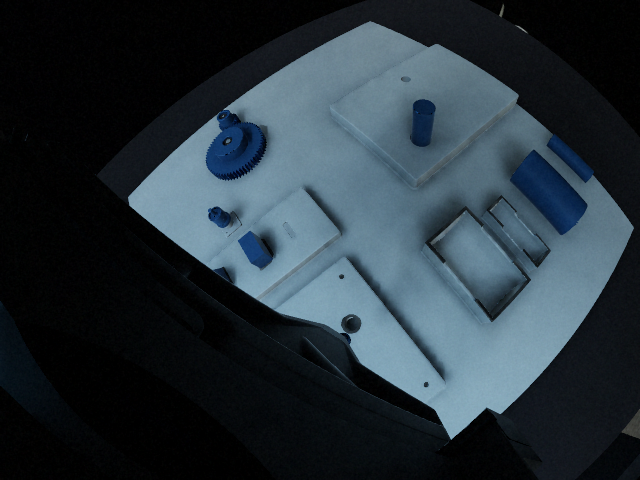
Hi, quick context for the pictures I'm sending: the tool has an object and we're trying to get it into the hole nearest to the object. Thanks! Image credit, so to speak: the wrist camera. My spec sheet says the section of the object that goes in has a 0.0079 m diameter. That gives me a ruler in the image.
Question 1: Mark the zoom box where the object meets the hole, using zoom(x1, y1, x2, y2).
zoom(300, 280, 400, 380)
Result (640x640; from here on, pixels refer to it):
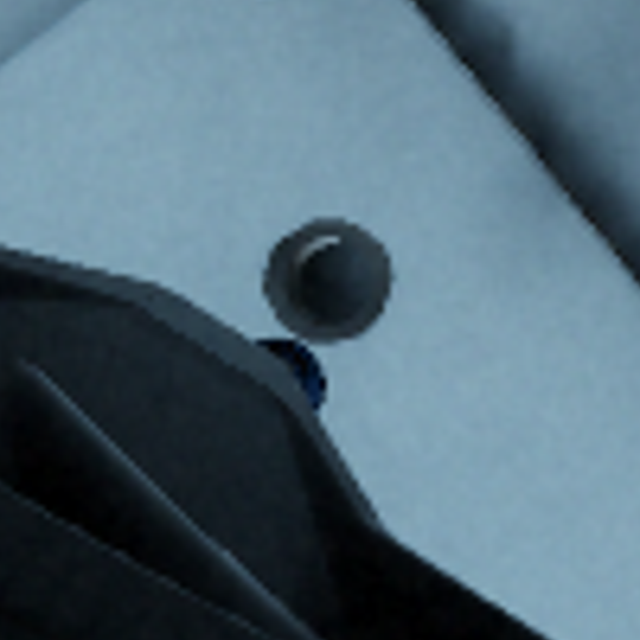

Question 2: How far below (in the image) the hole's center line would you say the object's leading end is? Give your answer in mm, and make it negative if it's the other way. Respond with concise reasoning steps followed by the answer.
Leading end at (281, 385), hole at (328, 281)
Gap along the axis ≈ 33.9 mm
Pushed straight in, it lands at (333, 371)
Its miss has a component of 89.4 px down in the image
Scale that way ≈ 9.91 px/mm
Offset = 89.4 / 9.91 = 9.0 mm
Answer: 9.0

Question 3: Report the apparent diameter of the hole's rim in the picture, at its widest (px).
89

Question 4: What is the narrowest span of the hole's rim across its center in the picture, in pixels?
87

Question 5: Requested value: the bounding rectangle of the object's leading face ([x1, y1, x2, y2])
[236, 337, 326, 433]

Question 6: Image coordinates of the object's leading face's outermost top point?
(279, 336)

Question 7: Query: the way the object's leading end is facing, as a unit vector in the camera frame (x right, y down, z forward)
[0.48, 0.24, 0.84]

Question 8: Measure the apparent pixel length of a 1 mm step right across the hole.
10.0
